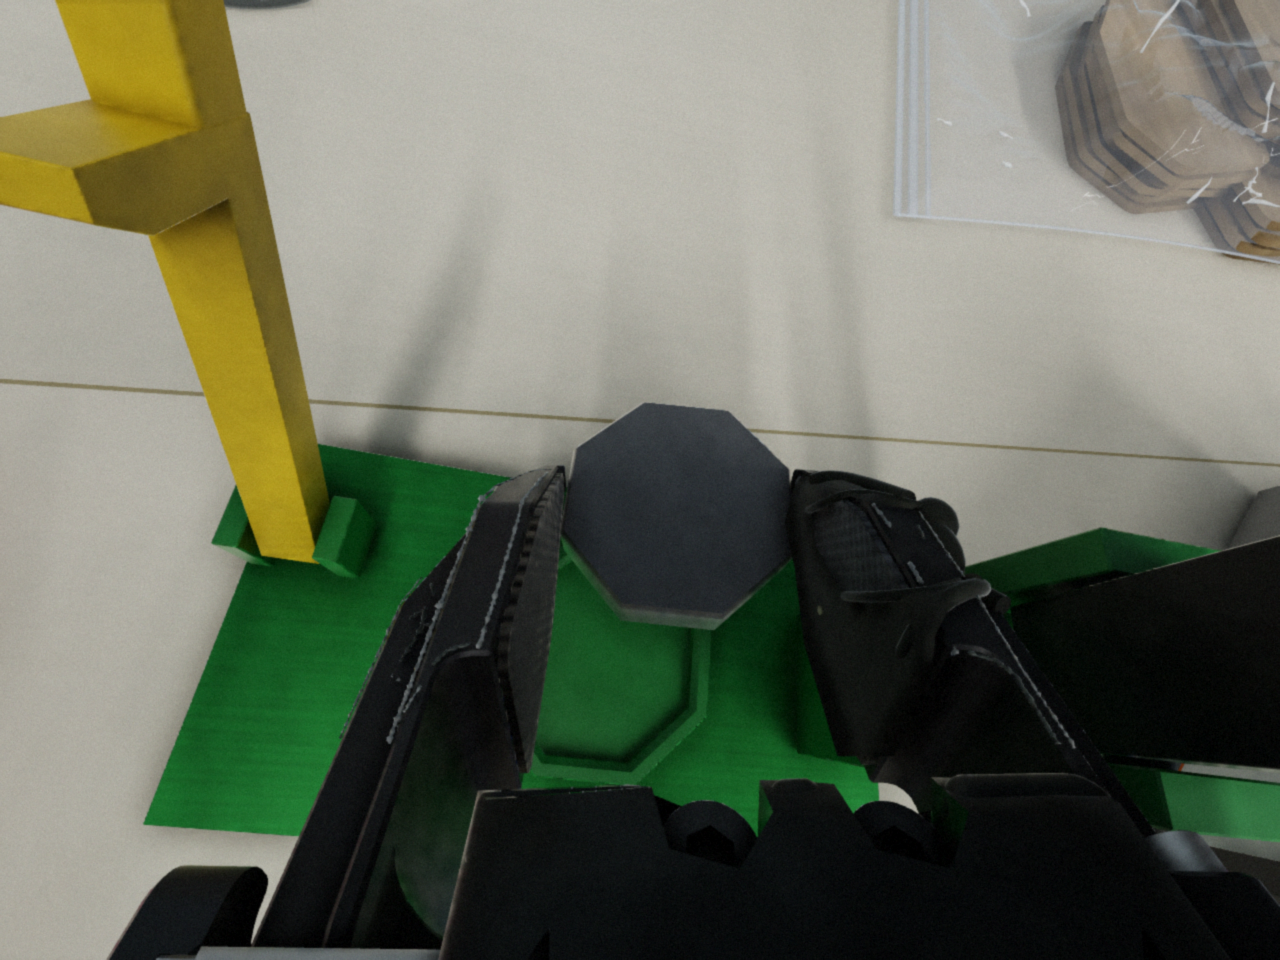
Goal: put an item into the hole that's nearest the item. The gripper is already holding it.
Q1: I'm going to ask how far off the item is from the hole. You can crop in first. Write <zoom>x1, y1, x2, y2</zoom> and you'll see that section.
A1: <zoom>210, 150, 850, 790</zoom>
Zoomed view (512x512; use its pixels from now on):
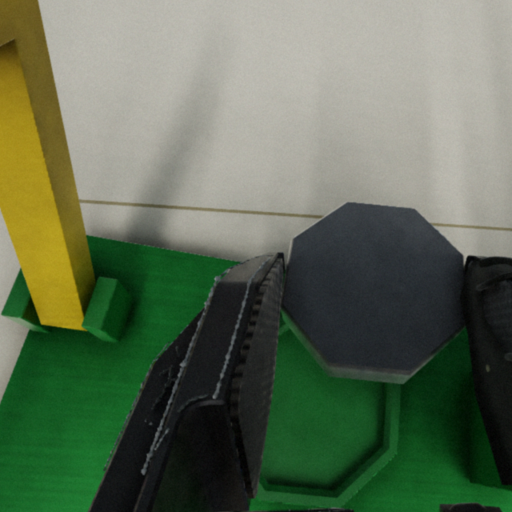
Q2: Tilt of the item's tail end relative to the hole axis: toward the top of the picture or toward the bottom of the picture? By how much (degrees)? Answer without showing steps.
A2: 4 deg up
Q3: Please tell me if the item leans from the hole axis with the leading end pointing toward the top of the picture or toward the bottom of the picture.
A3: down
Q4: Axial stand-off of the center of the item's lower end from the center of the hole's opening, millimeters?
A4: Unclear from nearly end-on: roughly 24 to 39 mm. A side view would settle it.
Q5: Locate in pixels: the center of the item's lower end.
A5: [371, 297]
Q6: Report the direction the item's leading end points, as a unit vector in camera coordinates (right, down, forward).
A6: [-0.04, 0.44, 0.90]
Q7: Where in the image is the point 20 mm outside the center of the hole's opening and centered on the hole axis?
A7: [323, 398]
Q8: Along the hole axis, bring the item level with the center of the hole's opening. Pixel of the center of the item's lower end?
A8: [348, 322]
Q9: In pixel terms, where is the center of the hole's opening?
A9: [312, 403]
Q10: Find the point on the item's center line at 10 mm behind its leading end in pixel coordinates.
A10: [375, 282]
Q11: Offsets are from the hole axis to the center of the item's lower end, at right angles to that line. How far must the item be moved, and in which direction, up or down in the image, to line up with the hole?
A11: 25.2 mm down
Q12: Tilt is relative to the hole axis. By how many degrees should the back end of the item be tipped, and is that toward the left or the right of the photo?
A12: 9°, toward the right.
